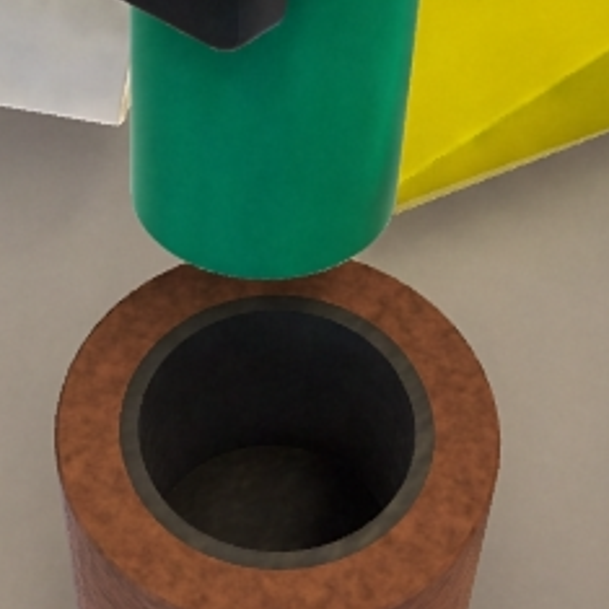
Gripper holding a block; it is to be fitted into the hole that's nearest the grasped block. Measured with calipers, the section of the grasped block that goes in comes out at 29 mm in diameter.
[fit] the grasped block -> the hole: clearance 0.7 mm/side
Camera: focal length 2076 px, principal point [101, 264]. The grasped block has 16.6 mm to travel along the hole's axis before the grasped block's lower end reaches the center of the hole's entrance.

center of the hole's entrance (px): [275, 426]
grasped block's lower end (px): [263, 196]
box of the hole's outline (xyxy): [137, 310, 415, 551]
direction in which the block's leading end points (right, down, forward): [0.02, 0.75, 0.66]
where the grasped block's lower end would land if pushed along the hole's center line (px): [261, 281]
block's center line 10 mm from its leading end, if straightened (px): [264, 139]
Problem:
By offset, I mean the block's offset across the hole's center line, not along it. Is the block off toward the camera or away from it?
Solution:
away
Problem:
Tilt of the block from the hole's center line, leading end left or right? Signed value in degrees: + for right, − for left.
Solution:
-0.9
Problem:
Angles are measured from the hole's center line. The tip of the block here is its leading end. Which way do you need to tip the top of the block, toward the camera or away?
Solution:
toward
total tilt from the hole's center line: 14.1 degrees
